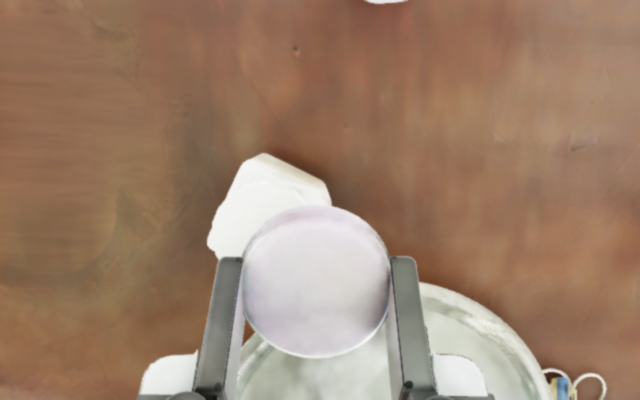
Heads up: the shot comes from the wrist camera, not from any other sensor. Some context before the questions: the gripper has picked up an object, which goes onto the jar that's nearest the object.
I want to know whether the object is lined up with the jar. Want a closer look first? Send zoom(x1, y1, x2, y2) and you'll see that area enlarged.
zoom(100, 20, 480, 400)
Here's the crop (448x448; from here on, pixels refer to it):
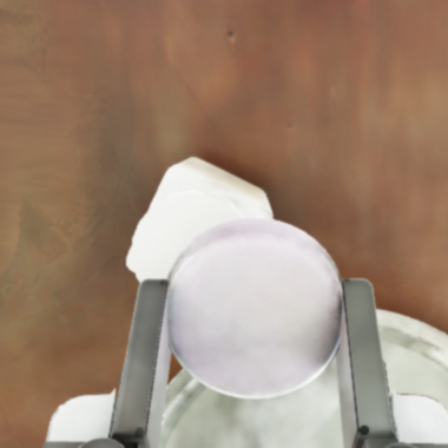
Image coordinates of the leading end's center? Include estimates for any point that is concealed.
(254, 301)
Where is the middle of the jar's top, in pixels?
(192, 253)
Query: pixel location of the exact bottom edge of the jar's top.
(193, 313)
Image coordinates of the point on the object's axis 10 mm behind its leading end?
(254, 319)
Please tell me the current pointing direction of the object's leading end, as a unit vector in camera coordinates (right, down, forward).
[-0.02, -0.27, 0.96]
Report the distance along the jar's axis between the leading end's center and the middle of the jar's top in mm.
Unclear from nearly end-on: about 34 to 54 mm. A look from the side would settle it.
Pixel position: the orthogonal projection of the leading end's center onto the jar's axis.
(177, 286)
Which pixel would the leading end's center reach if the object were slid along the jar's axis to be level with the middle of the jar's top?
(252, 265)
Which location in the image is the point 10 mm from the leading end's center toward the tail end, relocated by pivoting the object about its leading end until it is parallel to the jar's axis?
(254, 313)
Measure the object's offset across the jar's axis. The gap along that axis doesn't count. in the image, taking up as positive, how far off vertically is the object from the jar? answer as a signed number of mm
-4.0 mm
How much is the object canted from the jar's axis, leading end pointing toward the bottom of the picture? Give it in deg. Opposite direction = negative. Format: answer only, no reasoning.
-8
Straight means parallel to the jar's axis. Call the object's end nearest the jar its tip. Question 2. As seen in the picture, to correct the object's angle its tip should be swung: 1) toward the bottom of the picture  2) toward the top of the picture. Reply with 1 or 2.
1
